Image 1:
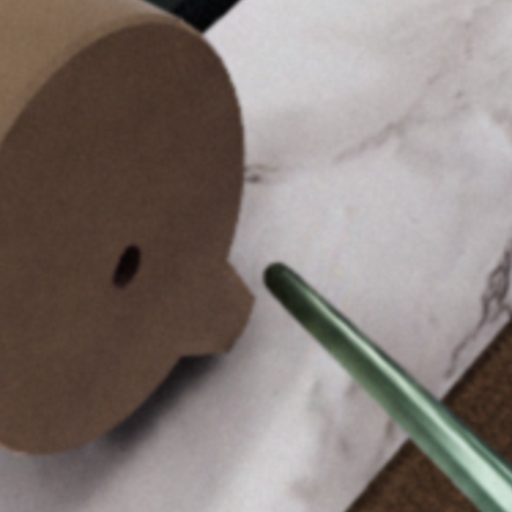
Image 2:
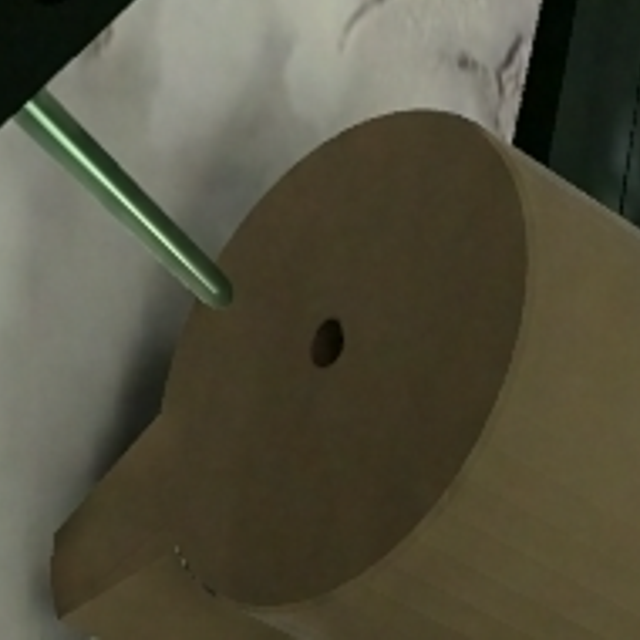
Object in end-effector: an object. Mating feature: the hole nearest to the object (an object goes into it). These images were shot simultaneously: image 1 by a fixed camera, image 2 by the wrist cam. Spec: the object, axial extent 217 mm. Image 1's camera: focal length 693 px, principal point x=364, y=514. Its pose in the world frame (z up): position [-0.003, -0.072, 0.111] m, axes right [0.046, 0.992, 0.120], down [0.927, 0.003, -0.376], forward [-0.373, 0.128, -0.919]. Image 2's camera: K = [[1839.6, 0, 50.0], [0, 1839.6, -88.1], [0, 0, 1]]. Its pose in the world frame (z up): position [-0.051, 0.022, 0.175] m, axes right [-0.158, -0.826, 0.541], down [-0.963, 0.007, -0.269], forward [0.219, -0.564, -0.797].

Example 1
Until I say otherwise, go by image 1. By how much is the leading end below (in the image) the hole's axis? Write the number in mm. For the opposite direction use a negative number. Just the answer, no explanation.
-6.6
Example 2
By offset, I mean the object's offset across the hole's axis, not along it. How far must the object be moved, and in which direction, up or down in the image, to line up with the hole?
6.6 mm down
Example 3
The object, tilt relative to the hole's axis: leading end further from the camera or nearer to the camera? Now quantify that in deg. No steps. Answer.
6° further
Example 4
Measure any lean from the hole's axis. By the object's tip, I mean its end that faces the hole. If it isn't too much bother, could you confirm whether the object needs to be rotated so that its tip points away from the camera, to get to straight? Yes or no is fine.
No
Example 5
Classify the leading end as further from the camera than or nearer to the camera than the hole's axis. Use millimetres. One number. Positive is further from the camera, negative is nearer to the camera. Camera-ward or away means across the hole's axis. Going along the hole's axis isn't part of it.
-3.1
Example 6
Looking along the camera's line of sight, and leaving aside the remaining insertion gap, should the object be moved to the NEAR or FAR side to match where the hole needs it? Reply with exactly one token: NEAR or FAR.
FAR
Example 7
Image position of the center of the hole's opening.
x=127, y=267
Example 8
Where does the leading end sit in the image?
x=267, y=268
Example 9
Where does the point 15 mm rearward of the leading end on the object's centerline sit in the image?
x=375, y=370
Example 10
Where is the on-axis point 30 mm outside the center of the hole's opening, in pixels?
x=371, y=401
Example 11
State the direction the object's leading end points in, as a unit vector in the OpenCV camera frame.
[-0.70, -0.70, 0.13]
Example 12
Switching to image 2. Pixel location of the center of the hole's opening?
x=326, y=343
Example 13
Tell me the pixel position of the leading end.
x=229, y=302
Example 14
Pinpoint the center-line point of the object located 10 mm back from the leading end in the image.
x=142, y=220
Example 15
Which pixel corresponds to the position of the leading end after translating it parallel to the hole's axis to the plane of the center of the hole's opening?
x=366, y=379
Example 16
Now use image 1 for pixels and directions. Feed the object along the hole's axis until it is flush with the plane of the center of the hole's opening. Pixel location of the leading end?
x=138, y=199
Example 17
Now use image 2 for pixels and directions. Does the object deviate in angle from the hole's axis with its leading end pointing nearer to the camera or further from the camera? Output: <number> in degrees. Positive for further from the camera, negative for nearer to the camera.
-9
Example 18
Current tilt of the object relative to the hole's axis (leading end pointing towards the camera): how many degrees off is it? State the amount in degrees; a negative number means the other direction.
9
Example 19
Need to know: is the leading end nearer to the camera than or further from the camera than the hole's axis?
Nearer
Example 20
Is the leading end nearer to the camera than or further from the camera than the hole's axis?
Nearer
